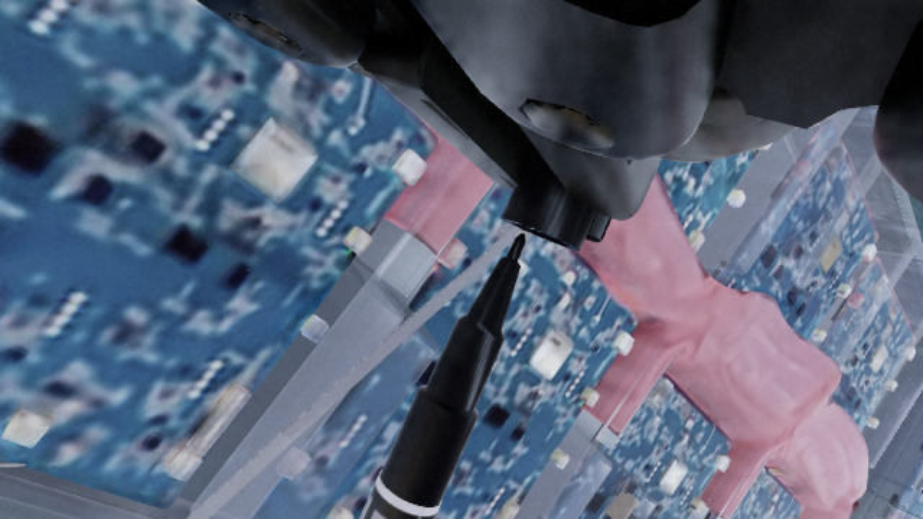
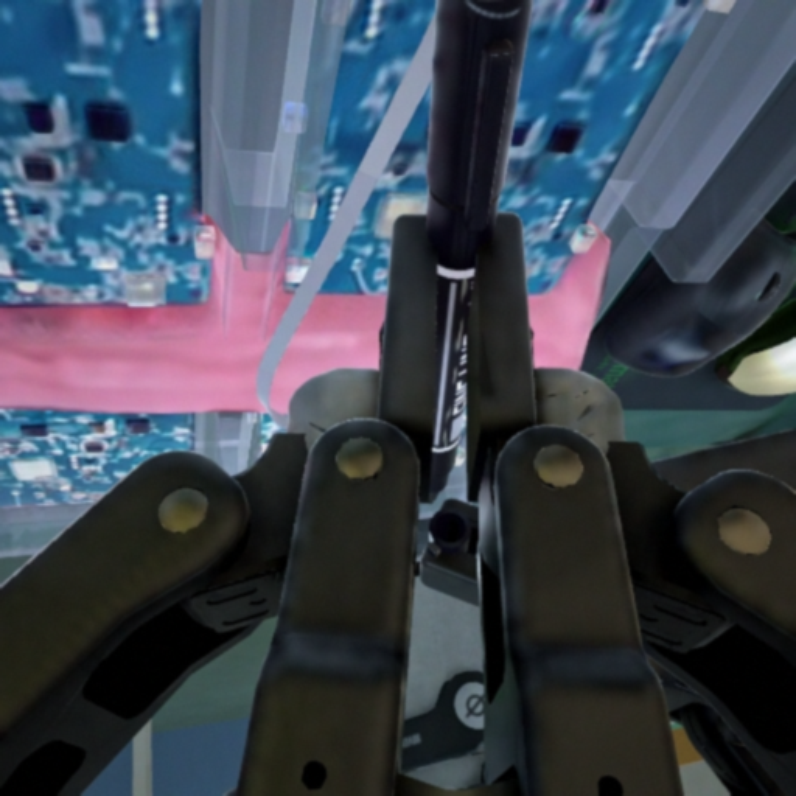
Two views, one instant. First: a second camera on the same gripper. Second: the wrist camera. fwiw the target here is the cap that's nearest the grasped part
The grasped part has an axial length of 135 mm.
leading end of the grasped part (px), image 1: [523, 233]
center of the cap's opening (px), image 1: [540, 234]
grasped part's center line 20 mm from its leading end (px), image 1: [467, 360]
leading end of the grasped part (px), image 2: [430, 502]
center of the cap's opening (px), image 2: [450, 527]
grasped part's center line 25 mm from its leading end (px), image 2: [434, 461]
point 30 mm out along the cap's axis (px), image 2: [457, 479]
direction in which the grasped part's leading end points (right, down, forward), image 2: [0.00, 0.51, 0.86]
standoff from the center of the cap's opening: 0.2 mm
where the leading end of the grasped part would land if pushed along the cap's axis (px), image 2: [430, 503]
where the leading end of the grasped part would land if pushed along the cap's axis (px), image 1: [524, 232]
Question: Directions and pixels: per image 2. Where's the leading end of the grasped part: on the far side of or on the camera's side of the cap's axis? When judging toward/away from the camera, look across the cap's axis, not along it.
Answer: far side
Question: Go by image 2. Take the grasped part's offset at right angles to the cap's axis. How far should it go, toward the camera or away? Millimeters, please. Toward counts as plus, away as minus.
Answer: +6.1 mm
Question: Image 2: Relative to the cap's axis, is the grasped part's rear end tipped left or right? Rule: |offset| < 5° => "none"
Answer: none
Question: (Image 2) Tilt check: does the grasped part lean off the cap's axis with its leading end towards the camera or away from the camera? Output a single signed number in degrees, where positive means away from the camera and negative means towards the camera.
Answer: 0
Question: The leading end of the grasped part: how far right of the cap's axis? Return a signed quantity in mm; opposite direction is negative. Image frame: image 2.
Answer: -5.9
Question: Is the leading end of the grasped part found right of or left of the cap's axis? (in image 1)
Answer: left
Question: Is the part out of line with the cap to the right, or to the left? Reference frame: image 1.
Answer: left
